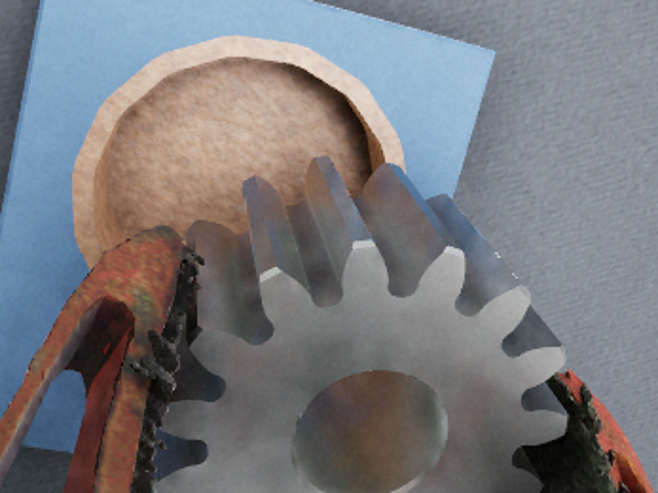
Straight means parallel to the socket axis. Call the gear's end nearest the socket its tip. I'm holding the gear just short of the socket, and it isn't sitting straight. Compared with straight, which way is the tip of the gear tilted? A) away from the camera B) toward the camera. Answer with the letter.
B
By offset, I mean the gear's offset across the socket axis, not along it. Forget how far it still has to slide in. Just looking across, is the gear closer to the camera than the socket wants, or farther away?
farther away
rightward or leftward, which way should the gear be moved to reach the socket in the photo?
leftward
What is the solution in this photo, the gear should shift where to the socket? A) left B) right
A
